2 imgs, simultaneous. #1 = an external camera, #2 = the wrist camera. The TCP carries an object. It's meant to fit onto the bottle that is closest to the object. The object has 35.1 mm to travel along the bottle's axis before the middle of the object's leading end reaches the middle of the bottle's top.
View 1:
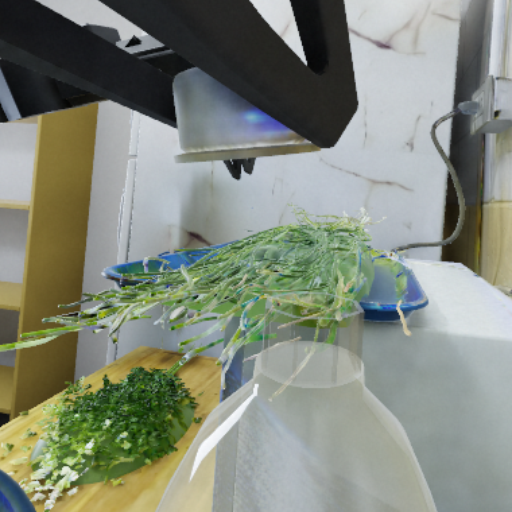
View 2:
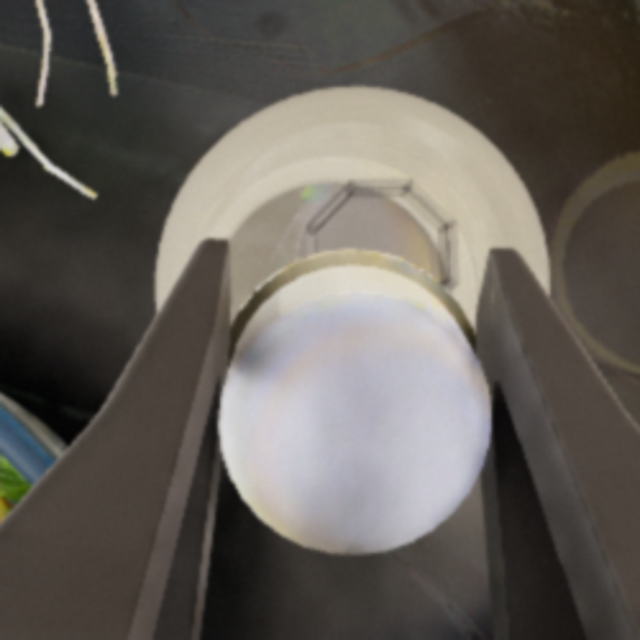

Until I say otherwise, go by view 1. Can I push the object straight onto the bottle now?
Not yet. Tilt the object's back end 9.3° right and 8.1° away from the camera, pivoting on its leading end. Shift the object 18 mm right and 8 mm away from the camera. Then guide it straight on.
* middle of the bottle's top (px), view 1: [313, 304]
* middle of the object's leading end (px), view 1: [250, 156]
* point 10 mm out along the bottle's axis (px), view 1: [316, 264]
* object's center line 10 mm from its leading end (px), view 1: [245, 112]
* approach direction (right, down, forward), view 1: [-0.07, 1.00, -0.04]
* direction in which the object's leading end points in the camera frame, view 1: [0.08, 0.99, 0.12]
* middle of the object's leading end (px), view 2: [351, 381]
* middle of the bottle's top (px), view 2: [383, 253]
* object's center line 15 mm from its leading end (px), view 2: [355, 416]
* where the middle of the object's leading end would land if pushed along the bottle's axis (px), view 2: [340, 371]
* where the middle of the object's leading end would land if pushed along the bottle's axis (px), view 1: [239, 310]

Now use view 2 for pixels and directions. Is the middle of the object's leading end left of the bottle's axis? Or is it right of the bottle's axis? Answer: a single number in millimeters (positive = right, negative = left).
-7
